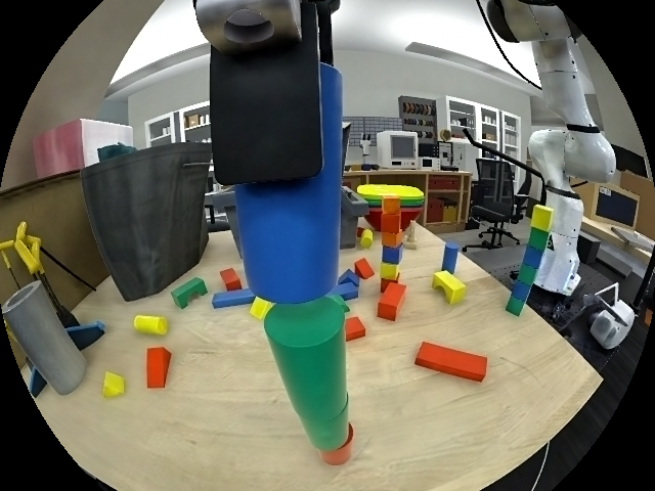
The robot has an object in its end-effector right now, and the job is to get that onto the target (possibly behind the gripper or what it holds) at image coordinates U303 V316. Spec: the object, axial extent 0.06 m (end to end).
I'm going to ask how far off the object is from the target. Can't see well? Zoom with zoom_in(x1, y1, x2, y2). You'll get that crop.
zoom_in(200, 140, 450, 390)
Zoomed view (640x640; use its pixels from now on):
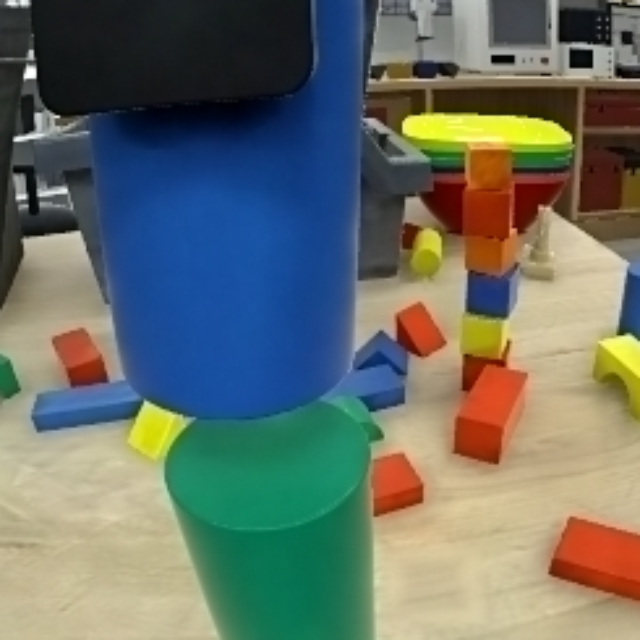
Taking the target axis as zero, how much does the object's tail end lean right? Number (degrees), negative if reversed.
4
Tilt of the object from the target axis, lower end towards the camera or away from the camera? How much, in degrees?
Away, 1°
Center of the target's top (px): (265, 451)
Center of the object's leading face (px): (237, 351)
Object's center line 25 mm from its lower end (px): (226, 152)
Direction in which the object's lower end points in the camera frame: [-0.01, 0.92, 0.39]
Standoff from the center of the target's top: 16 mm
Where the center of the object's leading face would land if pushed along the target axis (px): (253, 452)
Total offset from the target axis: 2 mm
